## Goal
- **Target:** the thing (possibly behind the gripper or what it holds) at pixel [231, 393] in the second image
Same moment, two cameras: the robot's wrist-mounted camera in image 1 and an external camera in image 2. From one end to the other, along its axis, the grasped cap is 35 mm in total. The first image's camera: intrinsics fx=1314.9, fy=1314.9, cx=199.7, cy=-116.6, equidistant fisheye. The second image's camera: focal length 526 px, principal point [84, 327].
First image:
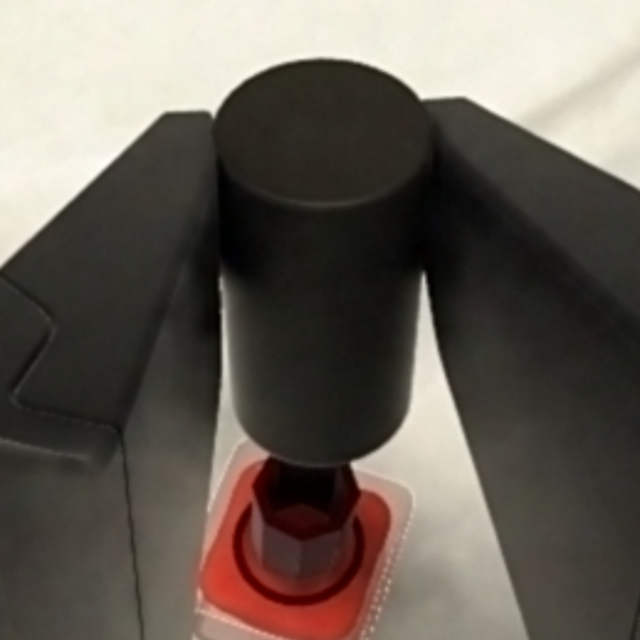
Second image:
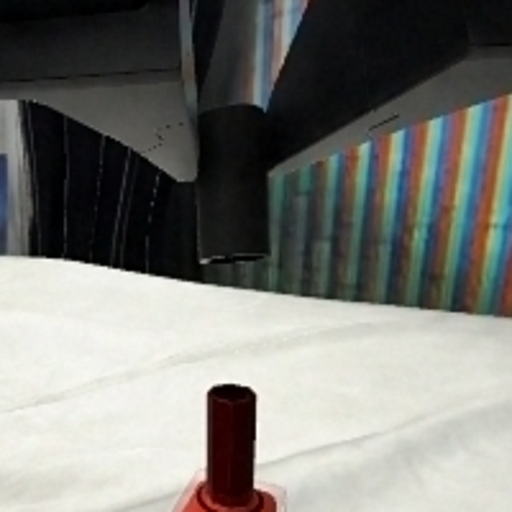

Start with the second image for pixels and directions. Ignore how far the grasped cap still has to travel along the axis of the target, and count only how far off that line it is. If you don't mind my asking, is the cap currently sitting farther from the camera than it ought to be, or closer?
farther
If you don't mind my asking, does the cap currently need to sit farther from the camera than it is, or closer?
closer
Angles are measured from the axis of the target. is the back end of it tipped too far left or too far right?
left
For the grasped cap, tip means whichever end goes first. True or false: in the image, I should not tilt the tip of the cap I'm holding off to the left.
False
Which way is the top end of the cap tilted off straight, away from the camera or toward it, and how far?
Away from the camera, 17 degrees
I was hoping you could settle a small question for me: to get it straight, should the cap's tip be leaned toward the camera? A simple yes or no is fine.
No
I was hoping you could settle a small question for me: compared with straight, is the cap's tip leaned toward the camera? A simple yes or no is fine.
Yes
